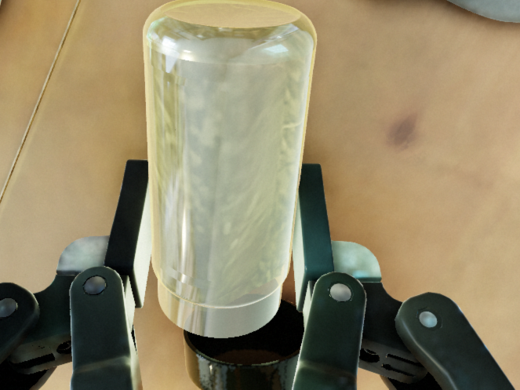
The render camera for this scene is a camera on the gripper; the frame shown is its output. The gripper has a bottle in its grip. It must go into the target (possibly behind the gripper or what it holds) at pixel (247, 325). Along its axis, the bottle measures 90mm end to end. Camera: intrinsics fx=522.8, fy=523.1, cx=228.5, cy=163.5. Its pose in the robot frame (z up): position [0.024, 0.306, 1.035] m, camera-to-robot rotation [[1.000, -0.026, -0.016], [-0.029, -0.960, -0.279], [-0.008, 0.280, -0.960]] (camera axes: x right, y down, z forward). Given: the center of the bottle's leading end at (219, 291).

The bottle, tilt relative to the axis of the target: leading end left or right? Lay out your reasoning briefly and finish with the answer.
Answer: Leading end at (219, 291)
50 mm back along its center line: (225, 154)
If it were straight, that would be at (214, 141)
The difference has a component of 11.4 px right
At about 3.46 px/mm, that's 11.4 / 3.46 = 3.3 mm
Its tail end leans asin(3.3 / 50) = 4° that way, so its leading end points left
Answer: Left
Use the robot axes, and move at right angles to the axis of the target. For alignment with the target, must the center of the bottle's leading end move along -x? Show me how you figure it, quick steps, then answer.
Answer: Move right ≈ 8.9 mm, along [1.00, 0.00, -0.02]
Move to the far side ≈ 3.9 mm, along [-0.02, -0.01, -1.00]
x: 8.9 × 1.0 + 3.9 × -0.02 = 8.8 mm
Answer: No
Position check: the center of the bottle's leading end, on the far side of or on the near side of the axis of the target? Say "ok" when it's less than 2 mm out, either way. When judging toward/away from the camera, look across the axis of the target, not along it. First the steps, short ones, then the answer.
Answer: Leading end at (219, 291), target at (247, 325)
Gap along the axis ≈ 15.6 mm
Pushed straight in, it lands at (221, 333)
Its miss has a component of 6.8 px to the near side
Scale that way ≈ 1.72 px/mm
Offset = 6.8 / 1.72 = 4.0 mm
Answer: Near side
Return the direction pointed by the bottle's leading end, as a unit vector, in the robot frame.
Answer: [-0.07, -0.98, -0.21]
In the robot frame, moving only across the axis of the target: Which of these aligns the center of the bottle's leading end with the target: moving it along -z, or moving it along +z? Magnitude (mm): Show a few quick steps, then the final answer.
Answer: Move right ≈ 8.9 mm, along [1.00, 0.00, -0.02]
Move to the far side ≈ 3.9 mm, along [-0.02, -0.01, -1.00]
z: 8.9 × -0.02 + 3.9 × -1.0 = -4.1 mm
Answer: 4.1 mm -z
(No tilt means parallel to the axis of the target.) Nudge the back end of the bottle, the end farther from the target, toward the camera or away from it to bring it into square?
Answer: Away from it
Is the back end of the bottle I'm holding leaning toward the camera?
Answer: Yes.
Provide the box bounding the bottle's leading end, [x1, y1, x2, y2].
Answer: [158, 253, 280, 337]
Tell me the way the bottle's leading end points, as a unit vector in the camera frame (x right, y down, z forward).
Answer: [-0.04, 0.88, 0.48]
